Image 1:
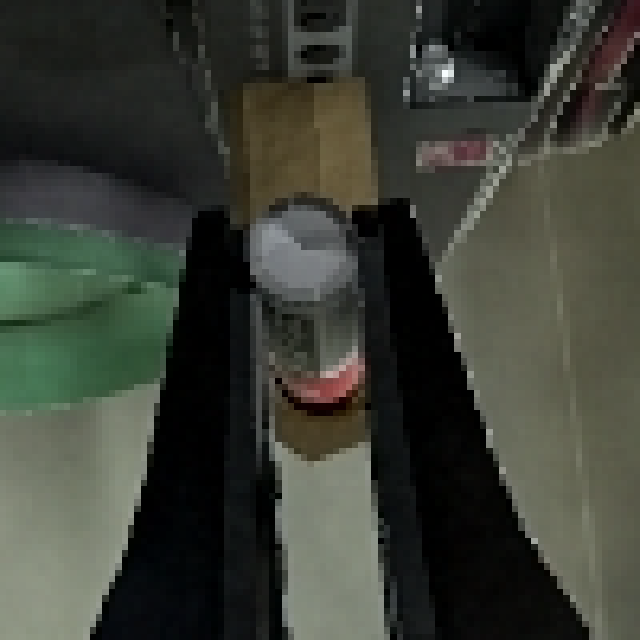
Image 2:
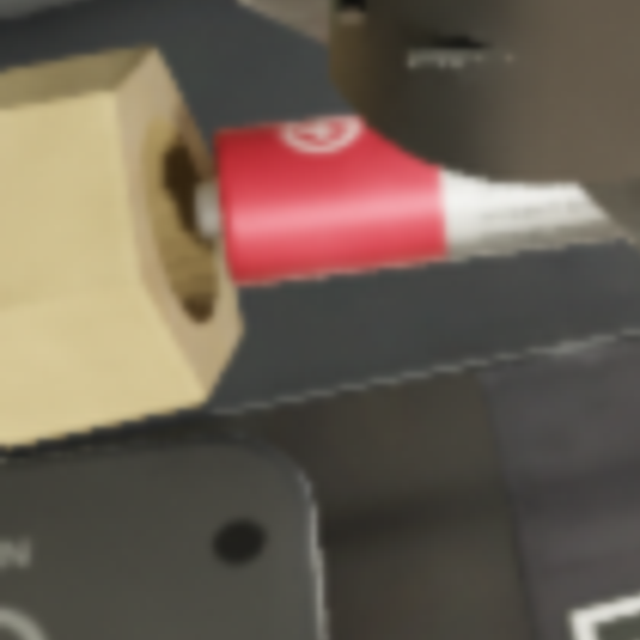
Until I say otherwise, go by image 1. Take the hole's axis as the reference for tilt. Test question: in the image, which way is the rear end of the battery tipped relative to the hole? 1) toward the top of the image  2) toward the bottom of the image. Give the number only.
1
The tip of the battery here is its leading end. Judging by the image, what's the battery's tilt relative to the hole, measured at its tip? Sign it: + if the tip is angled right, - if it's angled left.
3°
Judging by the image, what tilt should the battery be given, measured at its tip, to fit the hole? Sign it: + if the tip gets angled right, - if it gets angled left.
-3°
